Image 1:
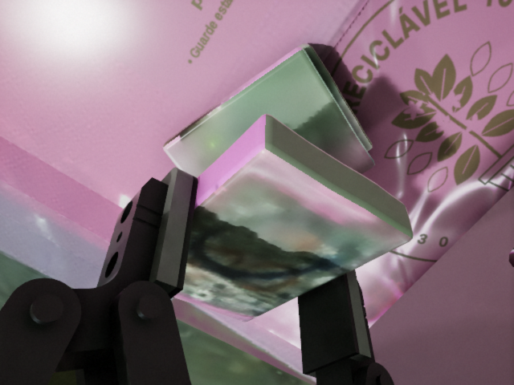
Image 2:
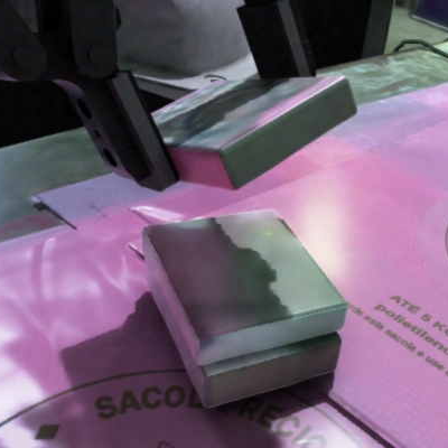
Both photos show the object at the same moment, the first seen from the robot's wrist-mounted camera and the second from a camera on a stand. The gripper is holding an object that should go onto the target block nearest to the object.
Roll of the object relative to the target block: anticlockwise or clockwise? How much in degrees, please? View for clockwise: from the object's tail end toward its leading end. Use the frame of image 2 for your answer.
anticlockwise, 16°
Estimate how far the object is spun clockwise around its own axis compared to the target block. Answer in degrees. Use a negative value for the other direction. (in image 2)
-16
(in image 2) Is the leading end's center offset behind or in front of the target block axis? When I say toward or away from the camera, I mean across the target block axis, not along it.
behind
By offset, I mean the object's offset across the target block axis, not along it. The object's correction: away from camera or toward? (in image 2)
Toward the camera.
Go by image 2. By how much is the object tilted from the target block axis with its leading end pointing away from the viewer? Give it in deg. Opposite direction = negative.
-8
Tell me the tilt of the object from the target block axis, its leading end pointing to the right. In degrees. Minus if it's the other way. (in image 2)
+27
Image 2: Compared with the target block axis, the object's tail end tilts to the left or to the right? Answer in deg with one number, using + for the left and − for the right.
+27
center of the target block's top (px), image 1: [269, 157]
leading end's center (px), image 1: [254, 225]
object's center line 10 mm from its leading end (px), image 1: [252, 250]
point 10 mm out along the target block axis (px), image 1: [269, 164]
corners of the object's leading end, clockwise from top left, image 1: [124, 244], [264, 107], [408, 202], [248, 292]
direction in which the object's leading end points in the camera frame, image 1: [0.04, -0.76, 0.64]
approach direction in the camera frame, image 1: [0.00, -0.38, 0.92]
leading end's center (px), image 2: [232, 144]
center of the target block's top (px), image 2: [242, 262]
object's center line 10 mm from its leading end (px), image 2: [220, 118]
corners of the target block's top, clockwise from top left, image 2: [140, 224], [275, 206], [352, 303], [198, 340]
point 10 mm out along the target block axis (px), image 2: [244, 242]
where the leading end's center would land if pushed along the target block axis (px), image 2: [224, 250]
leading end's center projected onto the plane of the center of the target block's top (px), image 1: [255, 176]
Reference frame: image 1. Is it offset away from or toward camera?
Away
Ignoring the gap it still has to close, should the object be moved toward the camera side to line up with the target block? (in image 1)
Yes
